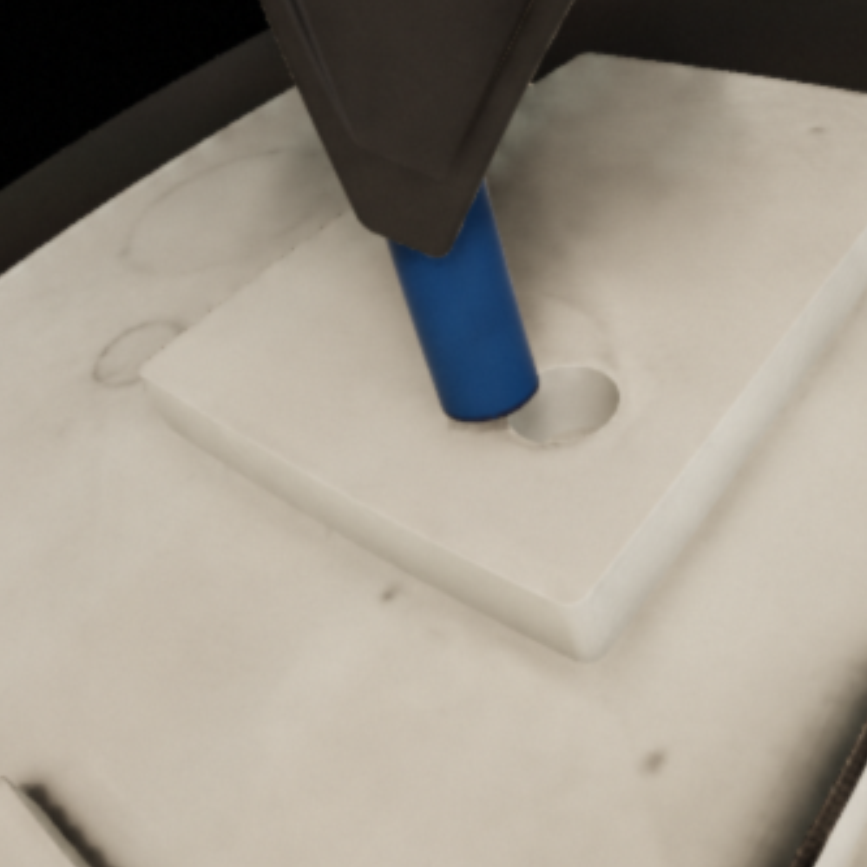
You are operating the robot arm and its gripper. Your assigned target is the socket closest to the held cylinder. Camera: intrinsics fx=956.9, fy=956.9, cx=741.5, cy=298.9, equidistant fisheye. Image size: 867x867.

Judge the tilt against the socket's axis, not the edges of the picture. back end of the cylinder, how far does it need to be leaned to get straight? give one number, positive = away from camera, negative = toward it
-9°

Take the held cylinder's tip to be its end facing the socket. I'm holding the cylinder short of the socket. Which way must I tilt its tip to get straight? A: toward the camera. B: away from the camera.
B

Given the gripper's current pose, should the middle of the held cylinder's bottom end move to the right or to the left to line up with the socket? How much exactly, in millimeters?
10.2 mm right

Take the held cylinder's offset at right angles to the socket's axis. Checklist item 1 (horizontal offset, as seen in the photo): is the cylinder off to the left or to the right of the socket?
Left
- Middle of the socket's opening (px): (562, 402)
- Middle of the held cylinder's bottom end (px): (490, 394)
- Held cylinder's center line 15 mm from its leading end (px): (463, 308)
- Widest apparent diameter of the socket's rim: 113 px
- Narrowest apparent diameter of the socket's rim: 74 px
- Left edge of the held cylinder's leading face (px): (441, 408)
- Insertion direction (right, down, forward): [0.06, 0.80, 0.59]
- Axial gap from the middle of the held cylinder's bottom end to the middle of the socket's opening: 2.5 mm
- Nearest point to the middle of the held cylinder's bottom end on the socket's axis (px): (559, 390)
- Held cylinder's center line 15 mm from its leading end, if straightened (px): (467, 315)
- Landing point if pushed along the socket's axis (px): (494, 406)
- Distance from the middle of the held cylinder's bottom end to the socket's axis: 10.6 mm
